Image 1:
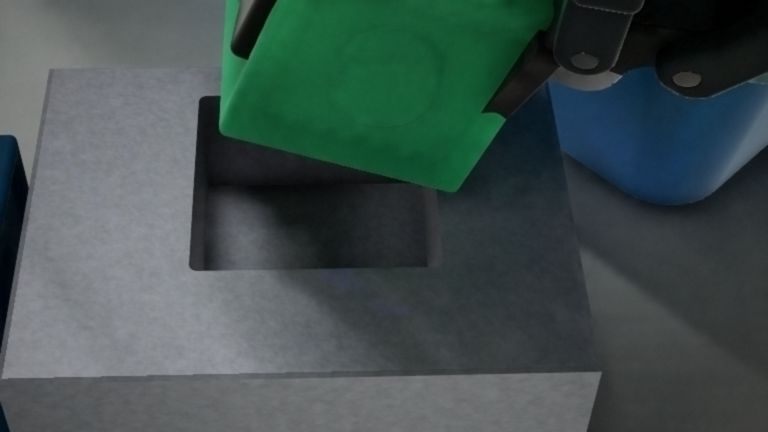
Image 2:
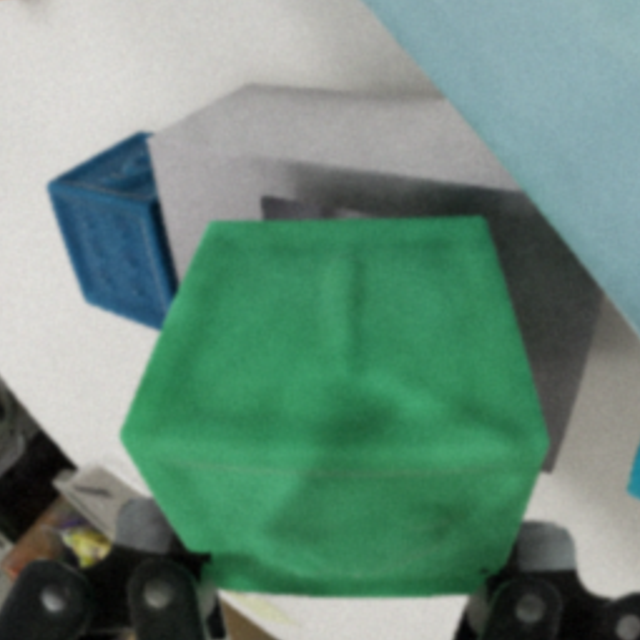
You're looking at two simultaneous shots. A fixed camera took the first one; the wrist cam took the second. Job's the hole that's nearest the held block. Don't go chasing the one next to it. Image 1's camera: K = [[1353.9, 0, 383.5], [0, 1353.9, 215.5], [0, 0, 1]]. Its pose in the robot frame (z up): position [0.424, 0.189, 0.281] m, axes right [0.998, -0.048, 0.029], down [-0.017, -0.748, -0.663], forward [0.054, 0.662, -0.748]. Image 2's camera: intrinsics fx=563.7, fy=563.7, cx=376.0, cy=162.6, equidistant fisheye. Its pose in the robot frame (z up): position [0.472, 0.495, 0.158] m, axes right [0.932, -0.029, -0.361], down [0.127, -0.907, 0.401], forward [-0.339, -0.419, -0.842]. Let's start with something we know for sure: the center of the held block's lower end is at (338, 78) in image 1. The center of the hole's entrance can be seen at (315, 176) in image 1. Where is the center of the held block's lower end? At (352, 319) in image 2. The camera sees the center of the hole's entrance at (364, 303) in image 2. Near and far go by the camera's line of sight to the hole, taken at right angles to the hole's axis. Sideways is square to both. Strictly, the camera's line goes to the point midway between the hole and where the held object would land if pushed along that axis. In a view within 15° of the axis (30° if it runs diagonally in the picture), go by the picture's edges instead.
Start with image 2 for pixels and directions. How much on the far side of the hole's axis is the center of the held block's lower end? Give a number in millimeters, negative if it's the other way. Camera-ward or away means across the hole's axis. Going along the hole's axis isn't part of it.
-13.0
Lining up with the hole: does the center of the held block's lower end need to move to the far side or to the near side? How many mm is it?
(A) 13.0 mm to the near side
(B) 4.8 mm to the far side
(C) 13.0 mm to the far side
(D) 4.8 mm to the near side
C
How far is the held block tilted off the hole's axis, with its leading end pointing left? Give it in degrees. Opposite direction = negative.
20
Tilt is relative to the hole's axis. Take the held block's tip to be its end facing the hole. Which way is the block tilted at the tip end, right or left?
Left
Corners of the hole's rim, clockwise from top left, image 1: (199, 95), (426, 93), (443, 266), (188, 271)
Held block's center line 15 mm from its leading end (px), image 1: (363, 32)
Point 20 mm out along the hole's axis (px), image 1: (314, 113)
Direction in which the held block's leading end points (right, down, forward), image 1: [-0.39, 0.60, 0.70]
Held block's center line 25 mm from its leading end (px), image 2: (347, 409)
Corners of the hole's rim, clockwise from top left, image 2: (259, 194), (476, 231), (461, 398), (284, 352)
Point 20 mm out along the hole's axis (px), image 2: (332, 353)
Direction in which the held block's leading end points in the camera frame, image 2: [0.00, -0.45, 0.89]
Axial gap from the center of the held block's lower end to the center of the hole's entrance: 19.5 mm
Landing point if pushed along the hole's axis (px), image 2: (383, 270)
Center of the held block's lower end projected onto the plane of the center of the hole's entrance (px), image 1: (337, 139)
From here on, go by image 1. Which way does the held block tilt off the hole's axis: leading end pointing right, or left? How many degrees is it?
21° left
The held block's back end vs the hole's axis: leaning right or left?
Right
